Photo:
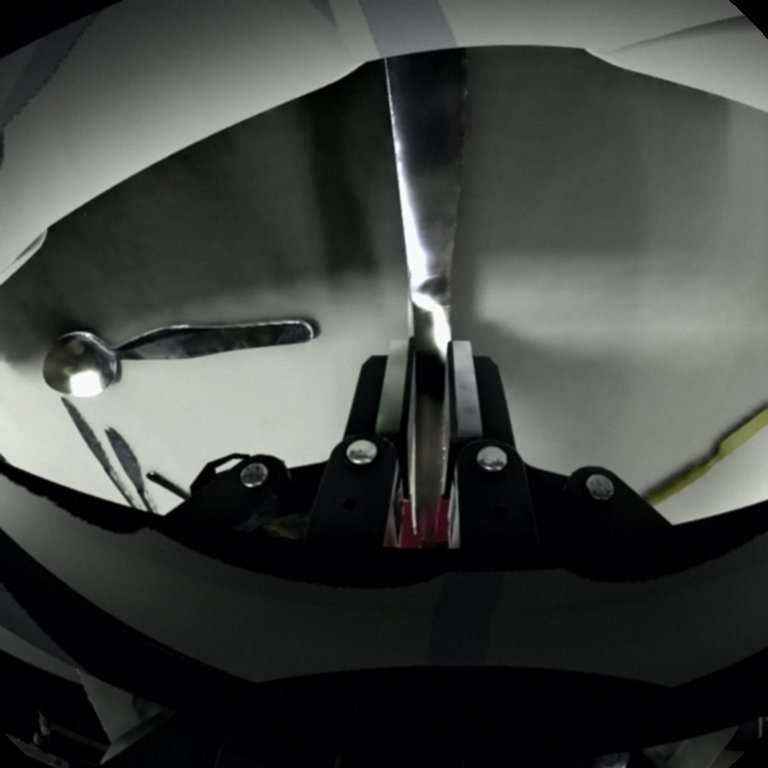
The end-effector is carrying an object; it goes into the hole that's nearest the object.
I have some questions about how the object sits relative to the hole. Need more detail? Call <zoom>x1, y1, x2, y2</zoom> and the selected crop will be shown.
<zoom>370, 490, 470, 590</zoom>
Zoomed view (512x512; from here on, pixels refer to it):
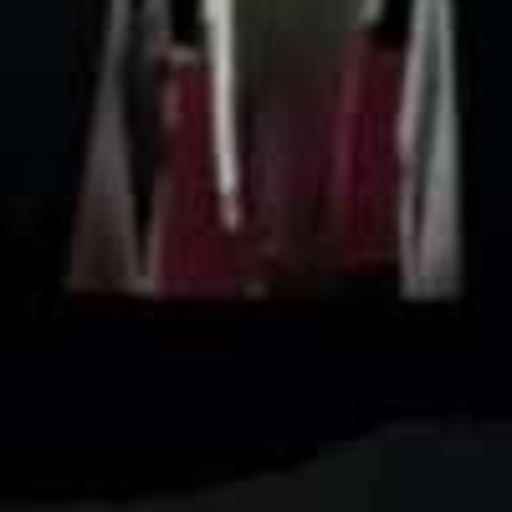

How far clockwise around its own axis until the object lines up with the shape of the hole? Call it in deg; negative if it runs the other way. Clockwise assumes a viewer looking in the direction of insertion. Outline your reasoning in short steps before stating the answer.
Across its leading end, its midline runs from (236, 264) to (324, 225)
Matched to the hole, that would run from (231, 245) to (329, 243)
So it's rolled about 26° anticlockwise
Final answer: 26

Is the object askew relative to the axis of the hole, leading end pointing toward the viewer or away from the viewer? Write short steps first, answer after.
Leading end at (280, 245)
30 mm back along its center line: (288, 70)
If it were straight, that would be at (236, 97)
The difference has a component of 14.5 px away from the viewer
At about 10.76 px/mm, that's 14.5 / 10.76 = 1.3 mm
Its tail end leans asin(1.3 / 30) = 2° that way, so its leading end points toward the viewer
Final answer: toward

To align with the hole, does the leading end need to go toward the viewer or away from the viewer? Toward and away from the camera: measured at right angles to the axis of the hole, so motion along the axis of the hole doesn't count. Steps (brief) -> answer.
Leading end at (280, 245), hole at (334, 305)
Gap along the axis ≈ 9.6 mm
Pushed straight in, it lands at (292, 283)
Its miss has a component of 32.4 px away from the viewer
Scale that way ≈ 9.25 px/mm
Offset = 32.4 / 9.25 = 3.5 mm
Final answer: toward

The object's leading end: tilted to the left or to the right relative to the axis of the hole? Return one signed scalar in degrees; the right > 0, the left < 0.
-9

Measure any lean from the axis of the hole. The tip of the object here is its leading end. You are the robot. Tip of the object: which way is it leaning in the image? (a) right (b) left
b

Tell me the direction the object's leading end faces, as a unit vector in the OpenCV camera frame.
[0.07, 0.80, 0.60]

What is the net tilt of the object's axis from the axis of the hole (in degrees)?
9
